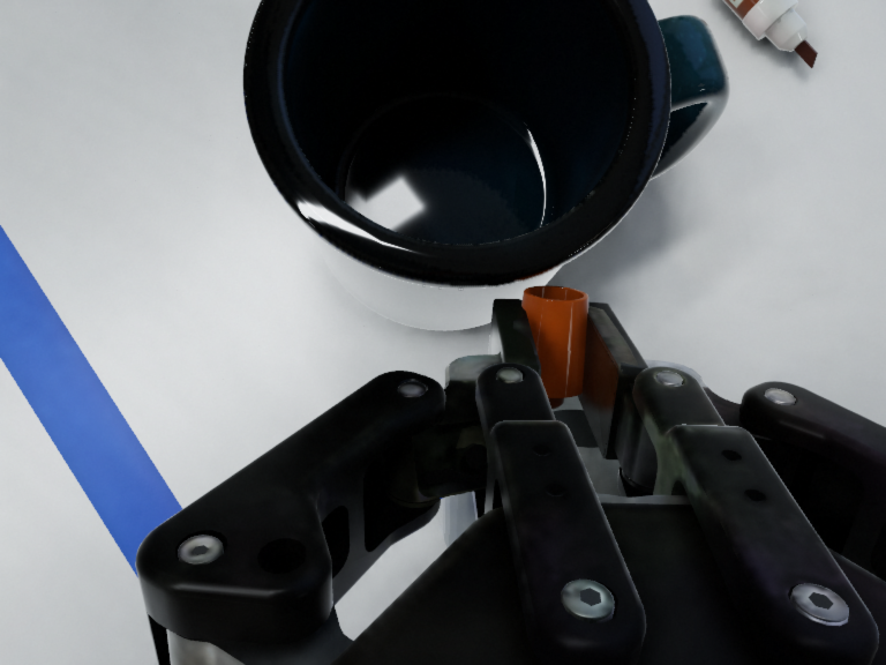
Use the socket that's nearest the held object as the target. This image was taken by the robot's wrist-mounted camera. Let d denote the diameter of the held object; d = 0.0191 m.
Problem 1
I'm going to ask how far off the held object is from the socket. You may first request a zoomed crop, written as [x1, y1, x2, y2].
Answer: [460, 250, 710, 500]
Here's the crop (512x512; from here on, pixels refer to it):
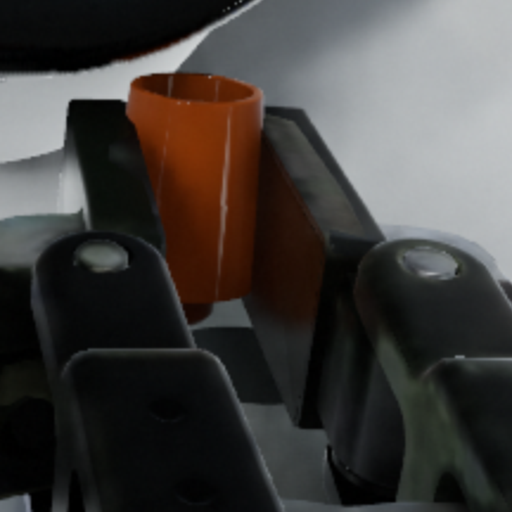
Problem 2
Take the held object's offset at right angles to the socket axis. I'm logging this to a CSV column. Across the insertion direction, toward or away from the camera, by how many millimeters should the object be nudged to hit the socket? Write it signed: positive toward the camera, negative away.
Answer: -3
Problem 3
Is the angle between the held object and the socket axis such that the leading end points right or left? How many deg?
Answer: 1° left
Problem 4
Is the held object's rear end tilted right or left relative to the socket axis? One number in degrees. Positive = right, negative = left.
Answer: 1
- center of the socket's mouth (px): [247, 363]
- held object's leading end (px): [174, 315]
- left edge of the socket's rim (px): [159, 353]
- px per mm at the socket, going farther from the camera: 3.5
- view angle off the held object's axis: 68°
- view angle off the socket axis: 65°
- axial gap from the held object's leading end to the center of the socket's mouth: 7 mm
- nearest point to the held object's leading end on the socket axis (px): [252, 313]
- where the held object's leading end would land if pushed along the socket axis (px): [170, 364]
